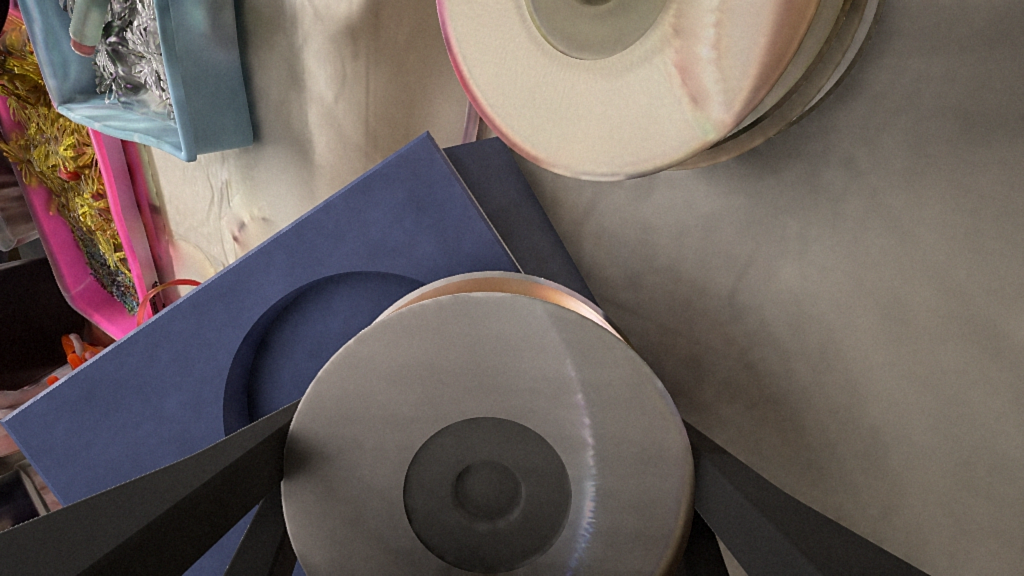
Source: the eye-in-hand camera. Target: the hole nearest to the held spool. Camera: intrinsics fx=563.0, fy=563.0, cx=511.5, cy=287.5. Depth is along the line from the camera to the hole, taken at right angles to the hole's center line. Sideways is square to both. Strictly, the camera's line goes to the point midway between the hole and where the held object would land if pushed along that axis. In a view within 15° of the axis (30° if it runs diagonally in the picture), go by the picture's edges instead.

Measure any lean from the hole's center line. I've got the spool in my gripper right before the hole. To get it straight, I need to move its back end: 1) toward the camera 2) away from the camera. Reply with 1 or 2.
1
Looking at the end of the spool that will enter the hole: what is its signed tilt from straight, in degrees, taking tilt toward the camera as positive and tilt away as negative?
5°
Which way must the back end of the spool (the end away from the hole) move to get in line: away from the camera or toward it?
Toward it
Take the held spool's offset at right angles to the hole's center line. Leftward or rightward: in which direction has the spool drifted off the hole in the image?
Rightward
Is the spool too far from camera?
No
